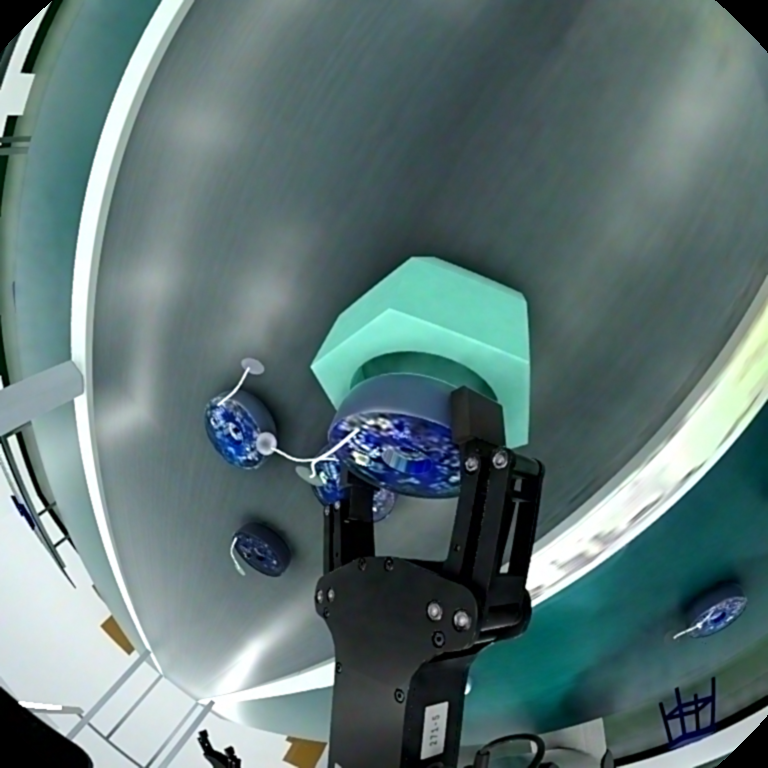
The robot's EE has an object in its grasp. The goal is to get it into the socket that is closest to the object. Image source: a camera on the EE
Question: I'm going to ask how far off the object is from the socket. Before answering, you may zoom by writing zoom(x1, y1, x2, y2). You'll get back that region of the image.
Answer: zoom(260, 260, 550, 550)
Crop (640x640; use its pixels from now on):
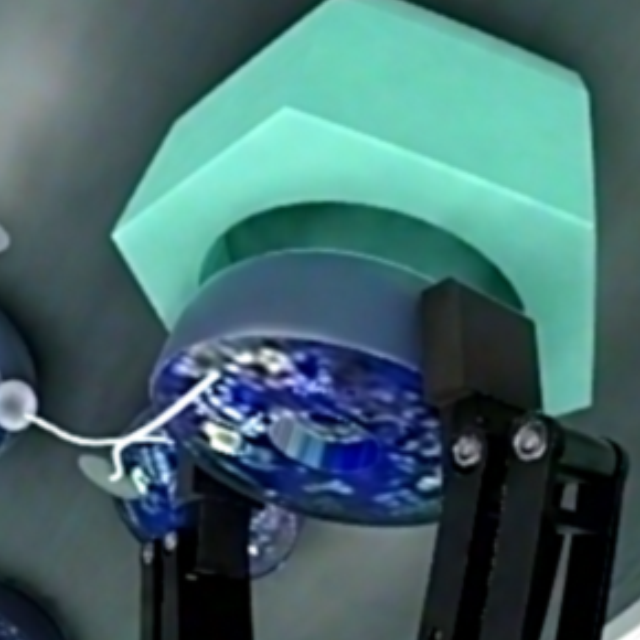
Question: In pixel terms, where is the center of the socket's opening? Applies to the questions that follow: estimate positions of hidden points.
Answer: (359, 326)
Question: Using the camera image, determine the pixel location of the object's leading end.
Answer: (347, 357)
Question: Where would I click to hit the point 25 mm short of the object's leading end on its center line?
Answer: (317, 471)
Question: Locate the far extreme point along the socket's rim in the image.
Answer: (337, 409)
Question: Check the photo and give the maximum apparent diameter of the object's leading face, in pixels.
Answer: 318 px
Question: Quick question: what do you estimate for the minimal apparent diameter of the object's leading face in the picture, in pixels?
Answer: 186 px
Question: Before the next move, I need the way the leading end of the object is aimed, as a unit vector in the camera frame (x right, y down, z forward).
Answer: [0.27, -0.73, 0.63]
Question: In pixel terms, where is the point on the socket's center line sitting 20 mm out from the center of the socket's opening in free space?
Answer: (337, 412)
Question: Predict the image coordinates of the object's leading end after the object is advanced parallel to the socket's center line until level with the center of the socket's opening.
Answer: (356, 325)
